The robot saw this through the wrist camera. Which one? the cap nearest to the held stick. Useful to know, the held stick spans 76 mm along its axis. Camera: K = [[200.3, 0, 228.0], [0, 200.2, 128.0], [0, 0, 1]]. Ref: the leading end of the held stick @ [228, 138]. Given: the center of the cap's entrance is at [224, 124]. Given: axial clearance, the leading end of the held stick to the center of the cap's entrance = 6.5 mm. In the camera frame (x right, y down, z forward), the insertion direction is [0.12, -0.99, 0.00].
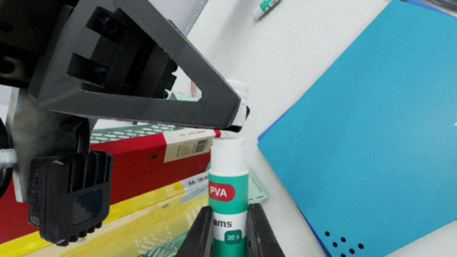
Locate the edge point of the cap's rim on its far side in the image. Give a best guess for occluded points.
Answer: [224, 124]
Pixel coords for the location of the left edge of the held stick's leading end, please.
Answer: [212, 138]
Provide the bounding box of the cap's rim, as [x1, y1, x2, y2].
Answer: [206, 121, 242, 126]
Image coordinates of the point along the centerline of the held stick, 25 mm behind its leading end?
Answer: [228, 189]
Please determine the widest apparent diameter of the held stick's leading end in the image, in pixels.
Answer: 33 px
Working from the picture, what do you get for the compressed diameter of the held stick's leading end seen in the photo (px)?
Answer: 2 px
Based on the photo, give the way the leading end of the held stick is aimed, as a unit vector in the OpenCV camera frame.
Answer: [0.01, -1.00, -0.01]
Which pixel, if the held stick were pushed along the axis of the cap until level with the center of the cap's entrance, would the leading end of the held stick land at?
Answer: [230, 124]
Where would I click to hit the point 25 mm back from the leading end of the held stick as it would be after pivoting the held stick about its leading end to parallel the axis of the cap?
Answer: [222, 189]
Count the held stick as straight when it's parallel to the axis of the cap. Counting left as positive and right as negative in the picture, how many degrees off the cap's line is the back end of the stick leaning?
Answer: -6°
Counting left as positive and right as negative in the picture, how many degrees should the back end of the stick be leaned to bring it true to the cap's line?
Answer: 6°
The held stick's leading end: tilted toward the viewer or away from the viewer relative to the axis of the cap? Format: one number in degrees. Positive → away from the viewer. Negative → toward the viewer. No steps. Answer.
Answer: 0
